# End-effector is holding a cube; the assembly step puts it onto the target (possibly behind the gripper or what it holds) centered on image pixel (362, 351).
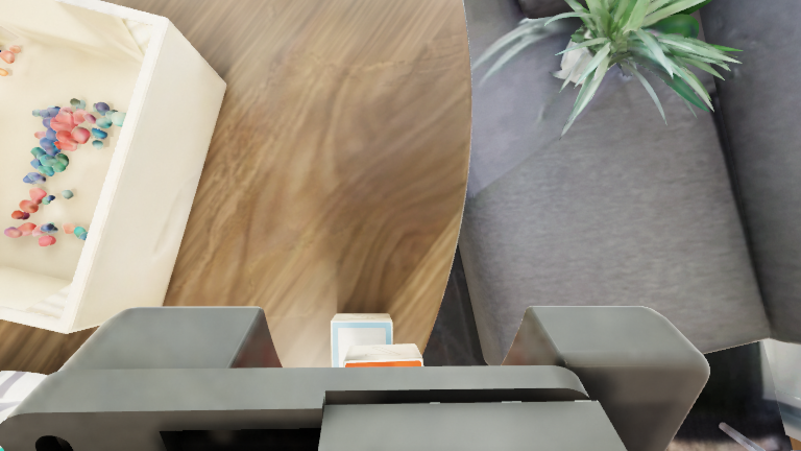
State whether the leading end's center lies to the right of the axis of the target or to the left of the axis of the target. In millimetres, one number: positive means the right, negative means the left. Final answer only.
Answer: 10.4

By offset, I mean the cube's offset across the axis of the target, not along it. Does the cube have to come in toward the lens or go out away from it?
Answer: in

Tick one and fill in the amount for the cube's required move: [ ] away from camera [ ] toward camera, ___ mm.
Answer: Toward camera, 7.8 mm

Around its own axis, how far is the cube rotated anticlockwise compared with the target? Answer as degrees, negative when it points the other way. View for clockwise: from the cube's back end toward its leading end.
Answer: 1

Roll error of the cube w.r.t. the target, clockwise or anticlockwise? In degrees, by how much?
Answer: 1° anticlockwise
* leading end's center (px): [383, 379]
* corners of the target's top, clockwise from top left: [332, 322], [392, 321], [392, 380], [331, 382]
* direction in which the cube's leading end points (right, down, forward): [-0.05, 0.08, 1.00]
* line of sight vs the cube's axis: 17°

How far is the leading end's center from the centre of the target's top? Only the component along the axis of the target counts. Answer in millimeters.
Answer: Hard to tell when looking along the axis: probably 2 to 22 mm. A look from the side would help.
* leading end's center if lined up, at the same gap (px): [360, 359]
